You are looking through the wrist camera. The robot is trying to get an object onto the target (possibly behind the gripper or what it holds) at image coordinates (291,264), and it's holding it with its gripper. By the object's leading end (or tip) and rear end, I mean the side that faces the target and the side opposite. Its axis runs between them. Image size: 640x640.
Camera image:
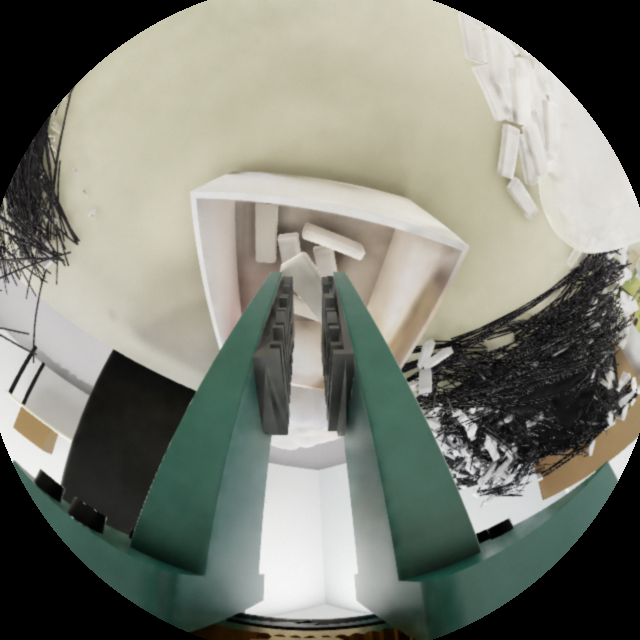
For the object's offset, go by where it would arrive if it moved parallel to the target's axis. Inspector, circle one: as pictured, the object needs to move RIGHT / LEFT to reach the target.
Left
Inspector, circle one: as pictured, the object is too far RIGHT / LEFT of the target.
Right
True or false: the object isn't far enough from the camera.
True
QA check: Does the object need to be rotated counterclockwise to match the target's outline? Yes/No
No
